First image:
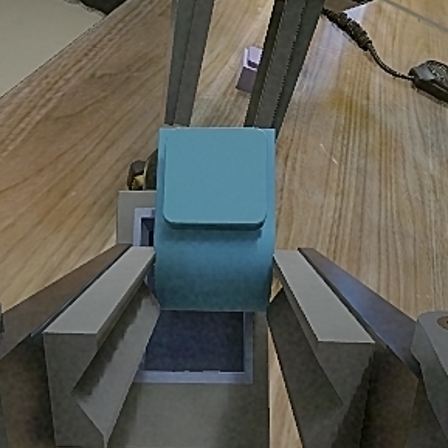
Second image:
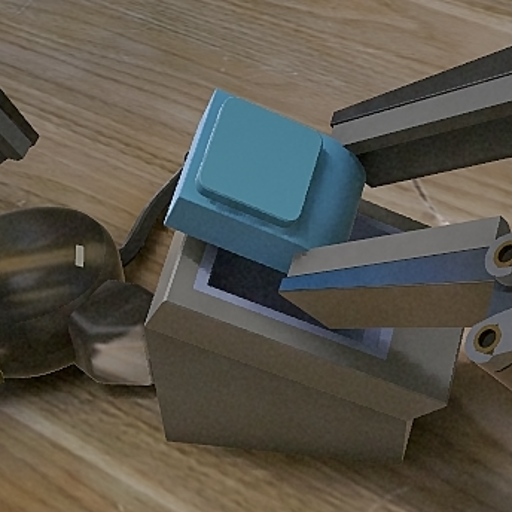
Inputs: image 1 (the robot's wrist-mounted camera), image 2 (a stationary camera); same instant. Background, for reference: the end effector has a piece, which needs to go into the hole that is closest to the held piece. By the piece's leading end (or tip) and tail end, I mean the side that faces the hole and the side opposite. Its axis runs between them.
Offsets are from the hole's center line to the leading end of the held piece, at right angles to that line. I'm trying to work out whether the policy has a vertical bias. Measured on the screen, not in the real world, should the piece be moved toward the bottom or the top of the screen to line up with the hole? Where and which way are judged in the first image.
Bottom

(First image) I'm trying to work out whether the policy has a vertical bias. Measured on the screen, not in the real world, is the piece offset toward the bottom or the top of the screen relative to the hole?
Top

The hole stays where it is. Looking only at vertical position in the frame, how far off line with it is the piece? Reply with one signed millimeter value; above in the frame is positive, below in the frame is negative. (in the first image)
+16.9 mm

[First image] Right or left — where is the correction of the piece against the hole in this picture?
Left
